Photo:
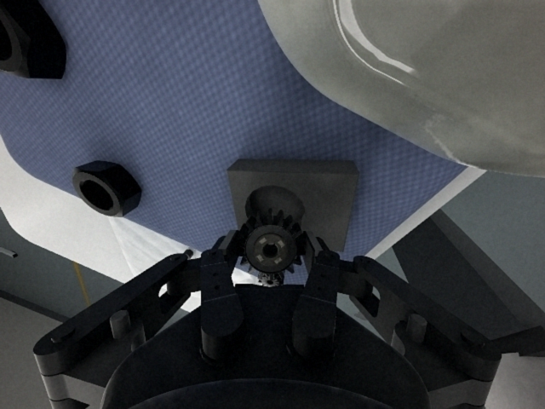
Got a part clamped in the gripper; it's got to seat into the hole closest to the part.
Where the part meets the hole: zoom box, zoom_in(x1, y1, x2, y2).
zoom_in(220, 160, 370, 310)
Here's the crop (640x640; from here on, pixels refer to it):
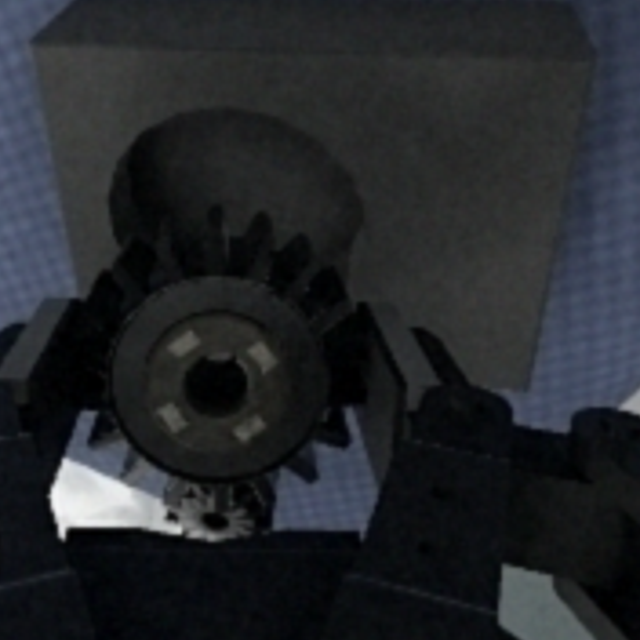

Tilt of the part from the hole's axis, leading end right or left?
Left

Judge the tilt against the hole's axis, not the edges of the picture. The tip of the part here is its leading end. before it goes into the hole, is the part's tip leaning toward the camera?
no

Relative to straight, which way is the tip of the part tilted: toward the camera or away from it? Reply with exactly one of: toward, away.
away

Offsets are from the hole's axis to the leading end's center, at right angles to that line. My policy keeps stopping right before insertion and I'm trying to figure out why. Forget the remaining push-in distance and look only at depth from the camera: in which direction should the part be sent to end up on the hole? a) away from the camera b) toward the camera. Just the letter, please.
b

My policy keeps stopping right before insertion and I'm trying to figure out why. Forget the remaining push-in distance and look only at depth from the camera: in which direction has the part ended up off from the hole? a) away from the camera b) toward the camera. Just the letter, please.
a

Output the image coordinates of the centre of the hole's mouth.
(233, 225)

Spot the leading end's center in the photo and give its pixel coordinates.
(219, 335)

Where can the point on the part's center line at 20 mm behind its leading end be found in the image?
(217, 379)

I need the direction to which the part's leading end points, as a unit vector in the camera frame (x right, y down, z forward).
[0.00, -0.19, 0.98]

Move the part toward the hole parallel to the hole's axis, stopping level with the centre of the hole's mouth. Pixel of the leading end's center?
(235, 278)

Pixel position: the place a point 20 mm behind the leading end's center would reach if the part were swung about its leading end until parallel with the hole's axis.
(195, 413)
